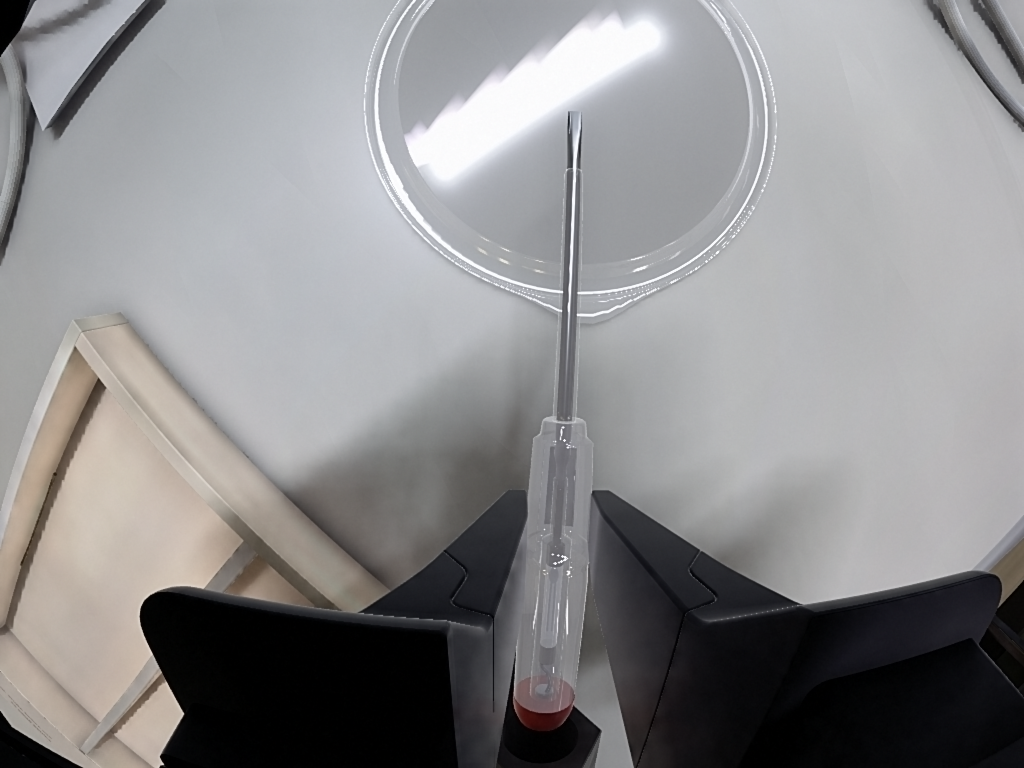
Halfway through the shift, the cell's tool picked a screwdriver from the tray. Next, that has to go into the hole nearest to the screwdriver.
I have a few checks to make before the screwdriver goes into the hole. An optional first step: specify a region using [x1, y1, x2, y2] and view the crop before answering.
[390, 488, 670, 768]
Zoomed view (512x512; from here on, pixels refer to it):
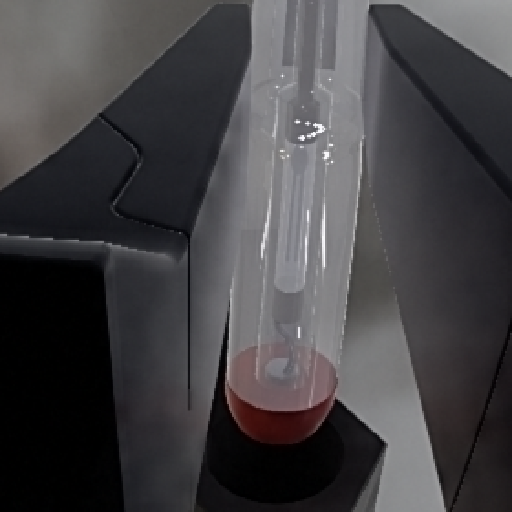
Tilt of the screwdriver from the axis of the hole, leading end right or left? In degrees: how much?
left, 1°
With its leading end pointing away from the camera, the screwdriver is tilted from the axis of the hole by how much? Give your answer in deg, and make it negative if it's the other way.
-5
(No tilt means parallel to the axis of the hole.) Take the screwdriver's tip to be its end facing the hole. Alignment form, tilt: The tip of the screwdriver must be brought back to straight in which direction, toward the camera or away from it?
The tip must be brought back 5° away from the camera.
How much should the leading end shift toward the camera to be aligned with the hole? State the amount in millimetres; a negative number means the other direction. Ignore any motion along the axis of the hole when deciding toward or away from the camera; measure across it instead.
0
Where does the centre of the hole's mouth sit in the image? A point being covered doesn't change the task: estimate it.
(274, 450)
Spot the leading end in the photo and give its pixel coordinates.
(277, 419)
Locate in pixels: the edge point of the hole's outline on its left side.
(204, 445)
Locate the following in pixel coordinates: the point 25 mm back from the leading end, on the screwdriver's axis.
(290, 282)
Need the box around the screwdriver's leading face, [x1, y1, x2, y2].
[232, 390, 322, 449]
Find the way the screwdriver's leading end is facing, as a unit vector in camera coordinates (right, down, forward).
[-0.04, 0.99, 0.13]
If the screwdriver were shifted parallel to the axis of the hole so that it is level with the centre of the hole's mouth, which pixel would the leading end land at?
(275, 448)
